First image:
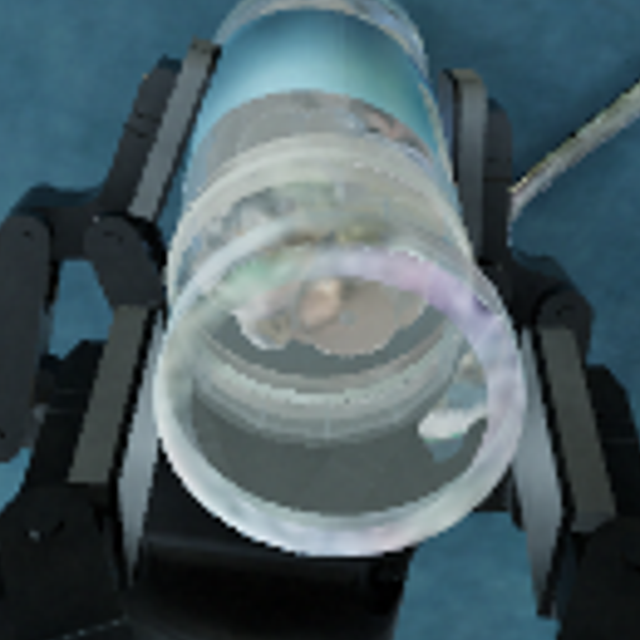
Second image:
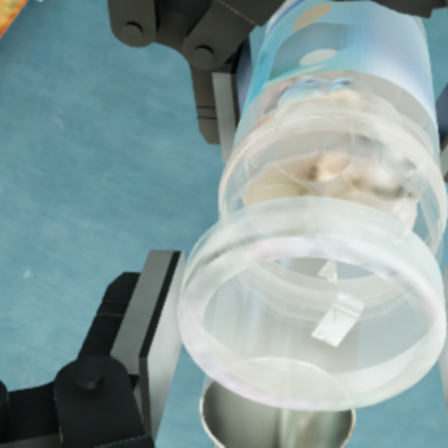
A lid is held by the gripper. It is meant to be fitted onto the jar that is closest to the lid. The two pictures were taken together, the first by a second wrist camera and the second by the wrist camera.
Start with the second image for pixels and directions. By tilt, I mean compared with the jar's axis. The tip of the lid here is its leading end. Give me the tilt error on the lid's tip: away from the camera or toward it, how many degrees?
Toward the camera, 8°
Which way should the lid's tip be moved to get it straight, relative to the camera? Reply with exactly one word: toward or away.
away
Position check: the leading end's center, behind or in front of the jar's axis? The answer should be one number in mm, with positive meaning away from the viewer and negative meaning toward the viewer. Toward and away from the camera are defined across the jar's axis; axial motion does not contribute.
3
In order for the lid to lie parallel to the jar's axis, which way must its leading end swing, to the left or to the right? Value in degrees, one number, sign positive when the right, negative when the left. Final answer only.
1
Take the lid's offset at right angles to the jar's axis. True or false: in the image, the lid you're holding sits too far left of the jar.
True
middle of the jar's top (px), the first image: (324, 330)
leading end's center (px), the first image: (338, 372)
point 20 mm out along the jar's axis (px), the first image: (324, 409)
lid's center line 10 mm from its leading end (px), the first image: (338, 407)
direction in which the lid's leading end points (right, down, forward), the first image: [0.05, -0.39, 0.92]
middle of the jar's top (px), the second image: (326, 244)
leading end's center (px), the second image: (313, 293)
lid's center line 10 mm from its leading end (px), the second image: (310, 329)
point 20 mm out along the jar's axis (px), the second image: (321, 301)
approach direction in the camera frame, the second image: [0.06, -0.51, 0.86]
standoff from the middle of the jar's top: 14 mm
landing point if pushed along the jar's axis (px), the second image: (316, 253)
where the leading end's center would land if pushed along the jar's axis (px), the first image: (337, 317)
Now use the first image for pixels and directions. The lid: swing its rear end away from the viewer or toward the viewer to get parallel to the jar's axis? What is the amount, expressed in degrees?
8 degrees away
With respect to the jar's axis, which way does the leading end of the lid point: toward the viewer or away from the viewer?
away
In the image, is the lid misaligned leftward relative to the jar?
No
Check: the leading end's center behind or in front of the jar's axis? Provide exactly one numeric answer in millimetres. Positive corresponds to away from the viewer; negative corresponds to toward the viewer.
-3
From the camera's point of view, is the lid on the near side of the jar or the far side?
The near side.
